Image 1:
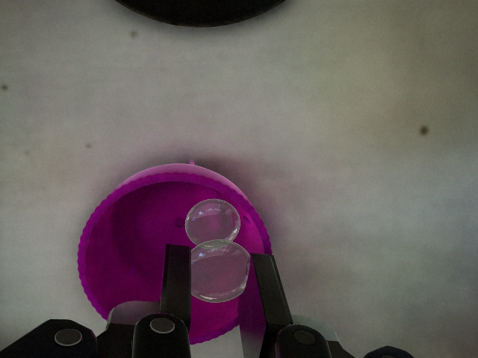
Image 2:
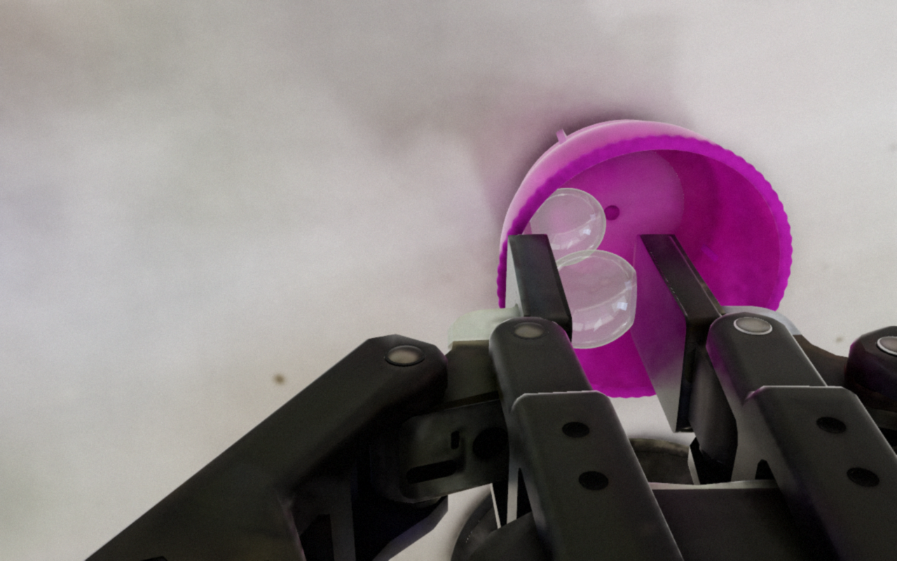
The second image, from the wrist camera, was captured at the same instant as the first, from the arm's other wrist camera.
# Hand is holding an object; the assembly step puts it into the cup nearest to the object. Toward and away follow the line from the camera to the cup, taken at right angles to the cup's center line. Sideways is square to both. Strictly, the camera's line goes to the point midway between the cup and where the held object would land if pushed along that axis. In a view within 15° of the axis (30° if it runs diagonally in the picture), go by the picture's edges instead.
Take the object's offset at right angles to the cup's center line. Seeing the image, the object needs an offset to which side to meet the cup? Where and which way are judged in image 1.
The left
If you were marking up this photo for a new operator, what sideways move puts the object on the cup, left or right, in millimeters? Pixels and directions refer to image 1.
Left, 12.4 mm
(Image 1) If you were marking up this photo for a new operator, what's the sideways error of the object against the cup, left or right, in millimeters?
Right, 12.4 mm
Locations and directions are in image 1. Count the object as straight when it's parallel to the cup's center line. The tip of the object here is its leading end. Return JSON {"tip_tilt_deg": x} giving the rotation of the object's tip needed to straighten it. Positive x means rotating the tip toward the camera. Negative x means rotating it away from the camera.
{"tip_tilt_deg": -3}
